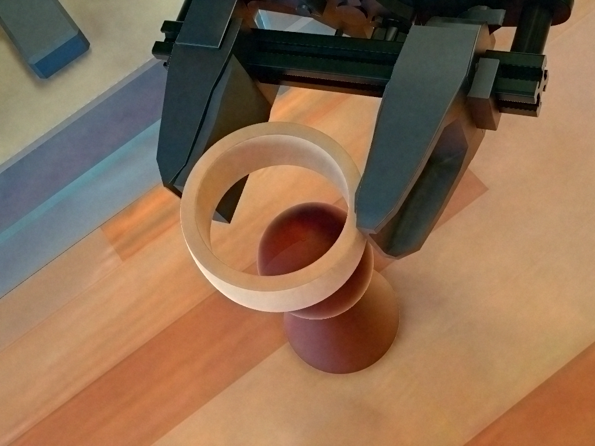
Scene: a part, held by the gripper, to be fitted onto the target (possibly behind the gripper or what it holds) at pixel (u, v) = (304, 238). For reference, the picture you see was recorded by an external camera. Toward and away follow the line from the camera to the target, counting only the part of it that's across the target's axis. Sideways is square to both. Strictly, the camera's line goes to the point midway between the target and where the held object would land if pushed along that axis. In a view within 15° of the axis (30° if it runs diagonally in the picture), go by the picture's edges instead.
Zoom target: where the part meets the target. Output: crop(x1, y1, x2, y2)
crop(170, 60, 460, 350)
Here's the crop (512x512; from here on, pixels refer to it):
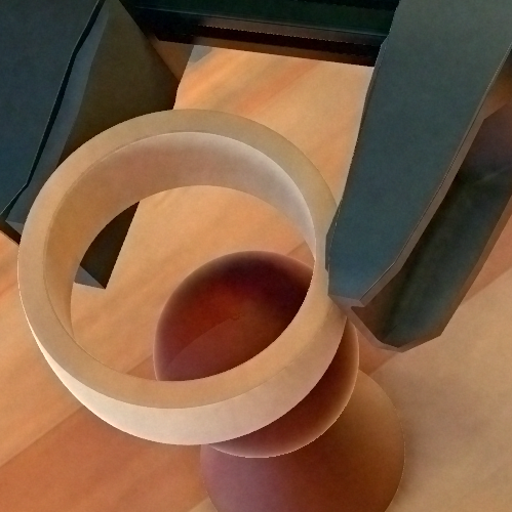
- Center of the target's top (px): (237, 315)
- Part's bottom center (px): (194, 298)
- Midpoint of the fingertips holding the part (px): (190, 295)
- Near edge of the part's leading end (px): (259, 430)
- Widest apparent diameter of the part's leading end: 308 px
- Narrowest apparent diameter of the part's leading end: 280 px
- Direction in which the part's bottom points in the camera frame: [0.11, 0.39, 0.92]
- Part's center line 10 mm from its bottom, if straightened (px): (179, 269)
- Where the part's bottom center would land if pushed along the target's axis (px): (209, 325)
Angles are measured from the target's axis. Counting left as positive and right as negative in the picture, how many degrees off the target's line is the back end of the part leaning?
-4°
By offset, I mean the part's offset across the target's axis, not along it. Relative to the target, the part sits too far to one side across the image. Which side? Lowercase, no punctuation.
left
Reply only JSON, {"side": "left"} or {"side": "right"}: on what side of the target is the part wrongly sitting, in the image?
{"side": "left"}
